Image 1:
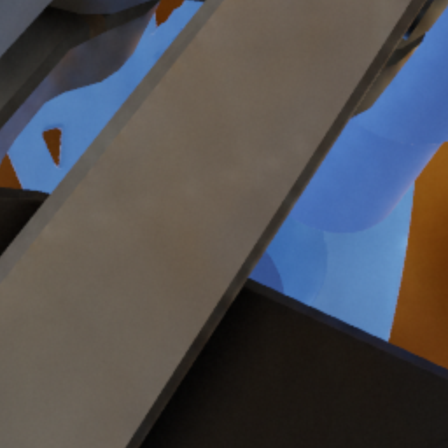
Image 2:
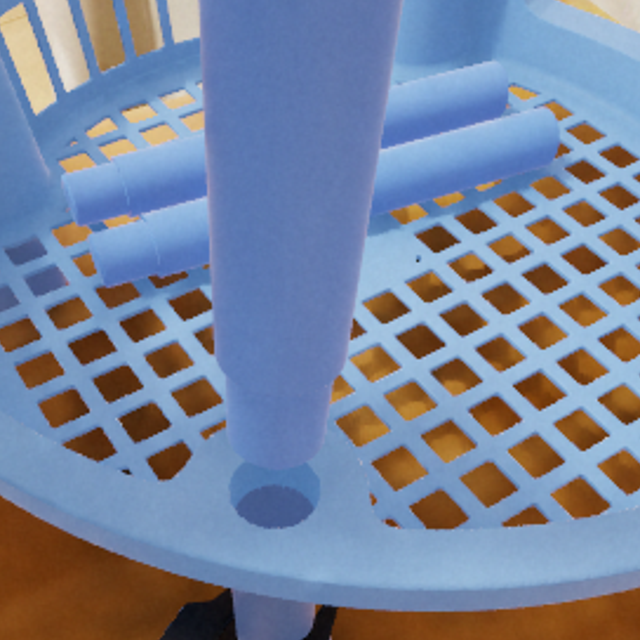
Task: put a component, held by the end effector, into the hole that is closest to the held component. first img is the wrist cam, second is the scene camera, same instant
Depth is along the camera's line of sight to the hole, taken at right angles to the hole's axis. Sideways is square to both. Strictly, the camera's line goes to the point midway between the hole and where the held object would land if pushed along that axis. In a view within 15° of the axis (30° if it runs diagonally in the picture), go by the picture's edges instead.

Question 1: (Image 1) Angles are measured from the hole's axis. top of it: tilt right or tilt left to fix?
right
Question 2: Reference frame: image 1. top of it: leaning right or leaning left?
left
